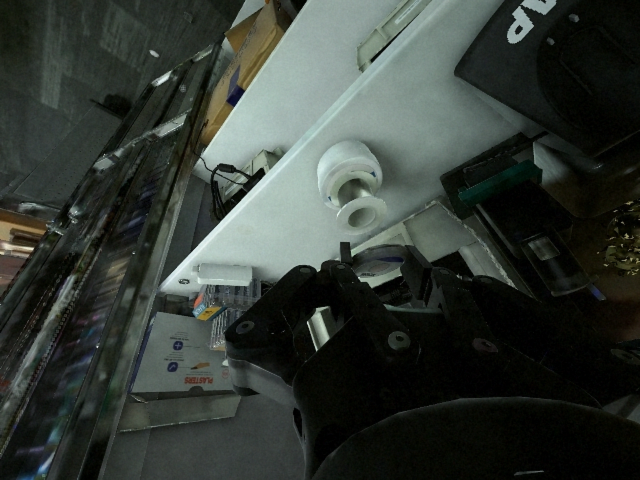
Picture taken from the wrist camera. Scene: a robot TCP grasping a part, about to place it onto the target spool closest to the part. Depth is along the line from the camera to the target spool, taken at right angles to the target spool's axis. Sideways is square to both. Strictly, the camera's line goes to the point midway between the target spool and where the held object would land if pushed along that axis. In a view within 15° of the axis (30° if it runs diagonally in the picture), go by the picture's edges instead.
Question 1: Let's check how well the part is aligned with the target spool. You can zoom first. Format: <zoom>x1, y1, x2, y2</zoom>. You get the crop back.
<zoom>310, 160, 430, 280</zoom>
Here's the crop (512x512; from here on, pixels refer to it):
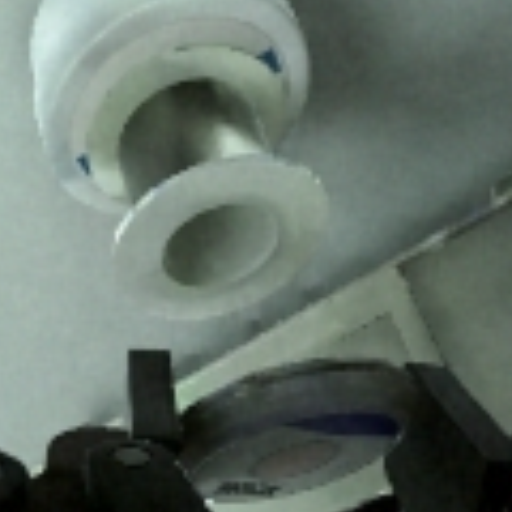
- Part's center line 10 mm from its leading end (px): (291, 453)
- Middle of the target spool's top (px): (221, 248)
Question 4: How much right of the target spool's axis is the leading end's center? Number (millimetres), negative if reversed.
+0.1
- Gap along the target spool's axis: 33.8 mm
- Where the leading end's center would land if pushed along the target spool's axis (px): (222, 248)
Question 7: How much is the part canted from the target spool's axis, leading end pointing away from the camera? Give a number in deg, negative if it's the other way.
-6
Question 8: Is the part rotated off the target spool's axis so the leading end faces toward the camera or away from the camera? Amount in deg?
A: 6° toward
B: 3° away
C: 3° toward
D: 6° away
A
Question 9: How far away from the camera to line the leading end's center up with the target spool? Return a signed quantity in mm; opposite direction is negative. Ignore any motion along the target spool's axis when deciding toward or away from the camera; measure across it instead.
-0.2
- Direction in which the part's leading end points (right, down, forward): [-0.18, -0.85, 0.49]
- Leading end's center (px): (273, 399)
